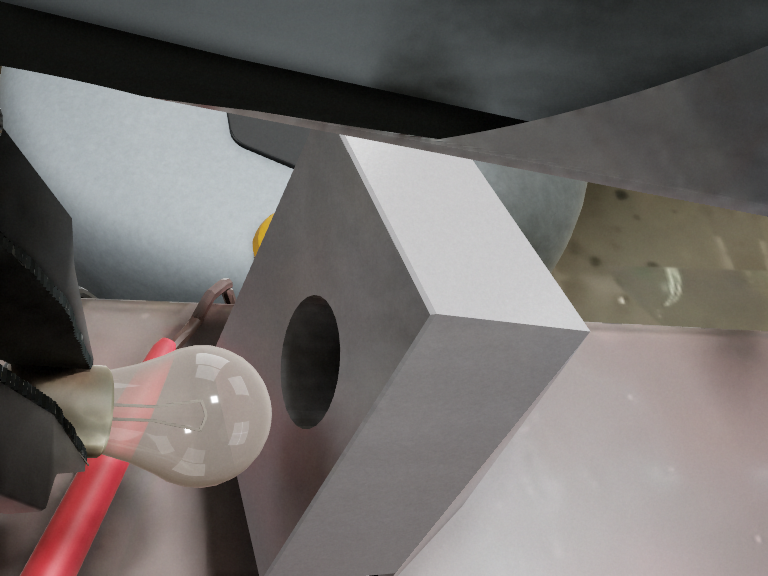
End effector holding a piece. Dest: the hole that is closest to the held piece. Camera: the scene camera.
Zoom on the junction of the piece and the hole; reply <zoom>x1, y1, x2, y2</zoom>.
<zoom>20, 166, 430, 576</zoom>
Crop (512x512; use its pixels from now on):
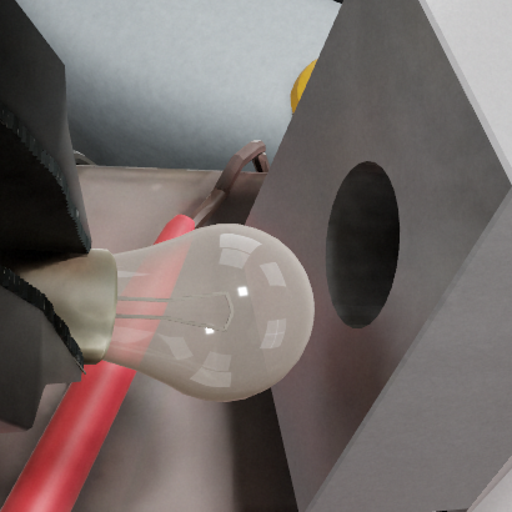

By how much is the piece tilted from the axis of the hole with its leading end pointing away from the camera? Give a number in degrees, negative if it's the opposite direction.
-1
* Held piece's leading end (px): [307, 314]
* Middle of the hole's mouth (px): [360, 244]
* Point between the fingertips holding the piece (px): [67, 313]
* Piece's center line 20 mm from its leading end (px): [174, 309]
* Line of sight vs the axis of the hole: 64°
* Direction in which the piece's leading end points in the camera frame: [0.86, 0.12, 0.50]
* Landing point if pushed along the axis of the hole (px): [353, 315]
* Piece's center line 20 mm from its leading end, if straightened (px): [174, 311]
